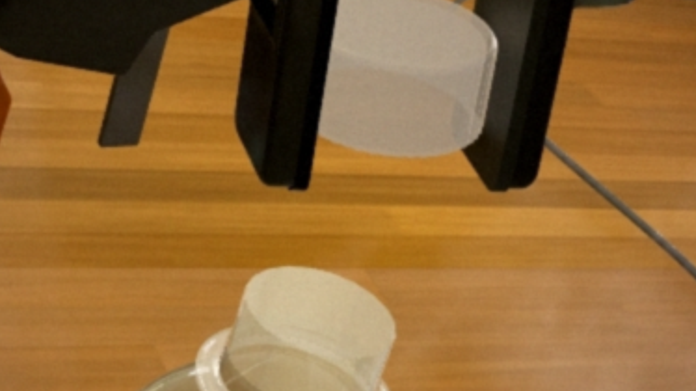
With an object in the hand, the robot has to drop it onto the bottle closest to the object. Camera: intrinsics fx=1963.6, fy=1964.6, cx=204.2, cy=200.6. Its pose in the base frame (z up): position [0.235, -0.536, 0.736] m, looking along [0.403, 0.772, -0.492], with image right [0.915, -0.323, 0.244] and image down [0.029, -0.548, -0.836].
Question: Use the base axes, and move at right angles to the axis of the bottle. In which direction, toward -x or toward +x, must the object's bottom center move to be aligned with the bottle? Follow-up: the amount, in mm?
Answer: 0.1 mm -x
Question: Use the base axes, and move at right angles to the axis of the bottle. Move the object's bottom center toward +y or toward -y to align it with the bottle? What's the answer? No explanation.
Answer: -y
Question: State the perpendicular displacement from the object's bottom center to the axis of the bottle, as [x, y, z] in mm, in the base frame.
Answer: [-0.1, -1.8, 0.0]
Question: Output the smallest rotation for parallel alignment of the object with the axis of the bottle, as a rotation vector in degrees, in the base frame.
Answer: [3, 7, 0]
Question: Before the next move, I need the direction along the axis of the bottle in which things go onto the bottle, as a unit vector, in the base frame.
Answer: [0.00, 0.00, -1.00]
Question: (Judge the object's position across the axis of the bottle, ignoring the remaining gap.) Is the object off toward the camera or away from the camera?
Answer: away from the camera
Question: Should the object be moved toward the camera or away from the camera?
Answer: toward the camera
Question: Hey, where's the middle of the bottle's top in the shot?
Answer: (320, 310)
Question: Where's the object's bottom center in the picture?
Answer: (382, 108)
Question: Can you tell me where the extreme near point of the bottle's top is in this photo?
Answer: (307, 351)
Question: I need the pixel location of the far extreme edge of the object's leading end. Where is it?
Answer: (396, 67)
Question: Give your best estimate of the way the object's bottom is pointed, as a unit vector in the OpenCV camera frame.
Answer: [-0.12, 0.86, 0.50]
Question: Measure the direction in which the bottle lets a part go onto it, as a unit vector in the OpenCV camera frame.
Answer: [-0.24, 0.84, 0.49]
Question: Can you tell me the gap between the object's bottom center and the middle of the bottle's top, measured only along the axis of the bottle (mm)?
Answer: 34.7
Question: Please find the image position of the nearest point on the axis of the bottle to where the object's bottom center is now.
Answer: (386, 115)
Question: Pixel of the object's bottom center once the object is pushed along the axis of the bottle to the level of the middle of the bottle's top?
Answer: (317, 303)
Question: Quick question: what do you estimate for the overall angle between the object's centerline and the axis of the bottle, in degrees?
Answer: 7.1
